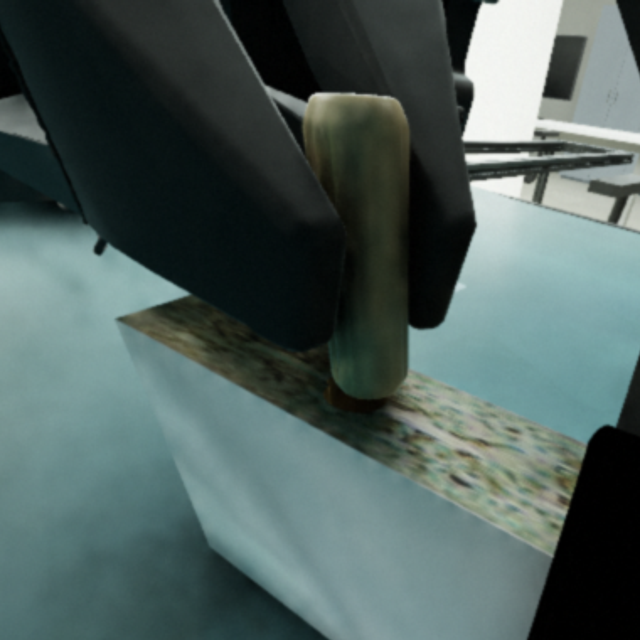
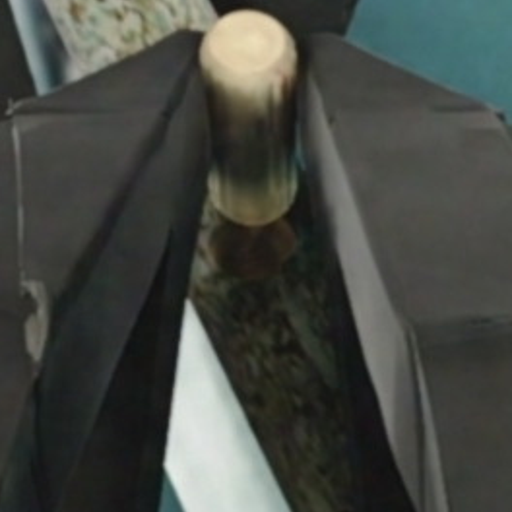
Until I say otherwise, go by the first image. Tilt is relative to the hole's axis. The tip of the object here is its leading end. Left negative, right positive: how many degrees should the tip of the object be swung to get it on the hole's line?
-3°

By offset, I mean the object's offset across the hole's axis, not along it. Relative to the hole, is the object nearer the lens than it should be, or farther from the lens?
Nearer

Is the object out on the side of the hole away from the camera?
No

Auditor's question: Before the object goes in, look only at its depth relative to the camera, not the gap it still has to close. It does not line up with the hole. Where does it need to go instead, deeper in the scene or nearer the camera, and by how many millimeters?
Deeper in the scene, 2.7 mm

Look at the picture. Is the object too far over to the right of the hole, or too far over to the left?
right

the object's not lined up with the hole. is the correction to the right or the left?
to the left

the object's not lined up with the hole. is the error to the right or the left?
to the right

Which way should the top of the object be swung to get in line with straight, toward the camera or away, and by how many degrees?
Toward the camera, 5°

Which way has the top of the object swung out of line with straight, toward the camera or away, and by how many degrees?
Away from the camera, 5°
